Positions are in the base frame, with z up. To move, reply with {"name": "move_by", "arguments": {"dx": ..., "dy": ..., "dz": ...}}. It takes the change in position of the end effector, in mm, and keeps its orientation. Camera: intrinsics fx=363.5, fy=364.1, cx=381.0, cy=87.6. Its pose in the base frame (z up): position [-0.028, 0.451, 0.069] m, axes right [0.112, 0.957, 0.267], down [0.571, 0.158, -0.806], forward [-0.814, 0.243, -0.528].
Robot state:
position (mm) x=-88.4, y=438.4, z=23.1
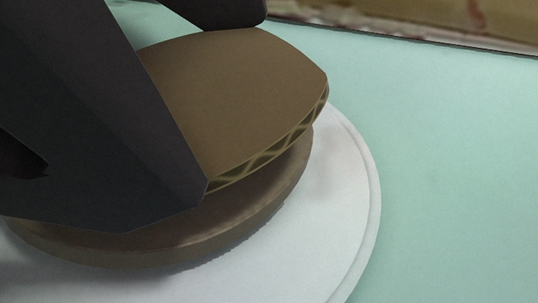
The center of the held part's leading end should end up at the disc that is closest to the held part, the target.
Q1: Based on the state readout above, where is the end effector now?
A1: x=-88.4, y=438.4, z=23.1

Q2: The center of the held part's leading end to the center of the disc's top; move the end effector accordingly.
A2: {"name": "move_by", "arguments": {"dx": -1.6, "dy": -3.1, "dz": -10.0}}
